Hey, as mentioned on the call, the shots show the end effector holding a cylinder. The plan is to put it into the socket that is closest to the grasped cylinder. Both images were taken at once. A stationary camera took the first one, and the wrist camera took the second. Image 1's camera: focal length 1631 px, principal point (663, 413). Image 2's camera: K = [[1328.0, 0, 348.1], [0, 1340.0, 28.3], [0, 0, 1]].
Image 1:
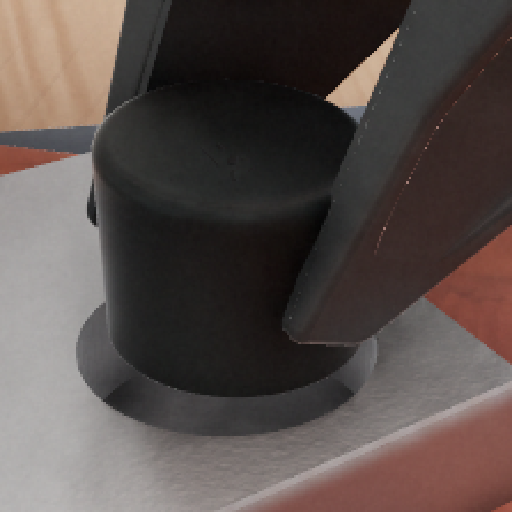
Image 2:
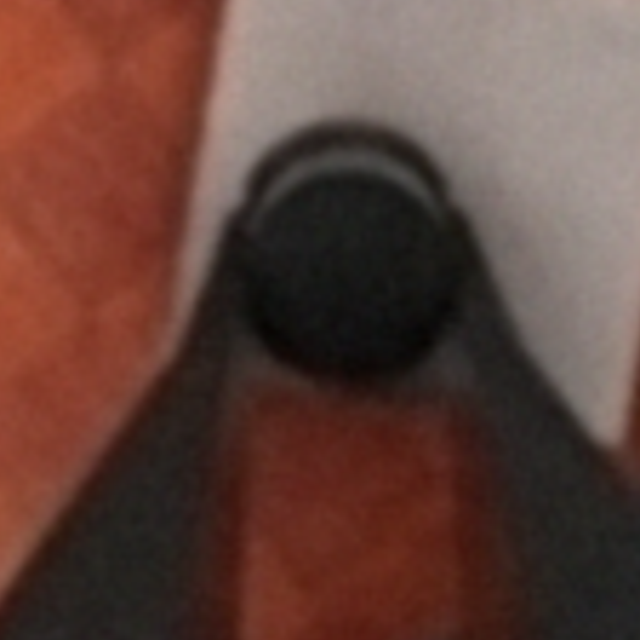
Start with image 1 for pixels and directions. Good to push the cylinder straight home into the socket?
Yes. It's lined up and straight, so slide it straight in.
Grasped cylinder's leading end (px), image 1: (239, 323)
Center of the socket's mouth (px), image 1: (229, 345)
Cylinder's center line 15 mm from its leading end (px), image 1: (236, 211)
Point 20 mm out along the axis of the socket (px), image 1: (225, 194)
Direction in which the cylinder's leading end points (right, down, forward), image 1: [-0.14, 0.78, 0.61]
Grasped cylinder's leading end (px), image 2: (347, 245)
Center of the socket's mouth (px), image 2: (345, 230)
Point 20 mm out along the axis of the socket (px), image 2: (345, 258)
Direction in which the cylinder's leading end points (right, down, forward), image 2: [0.00, -0.04, 1.00]
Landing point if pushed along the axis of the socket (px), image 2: (347, 242)
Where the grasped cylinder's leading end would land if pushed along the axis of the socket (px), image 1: (240, 337)
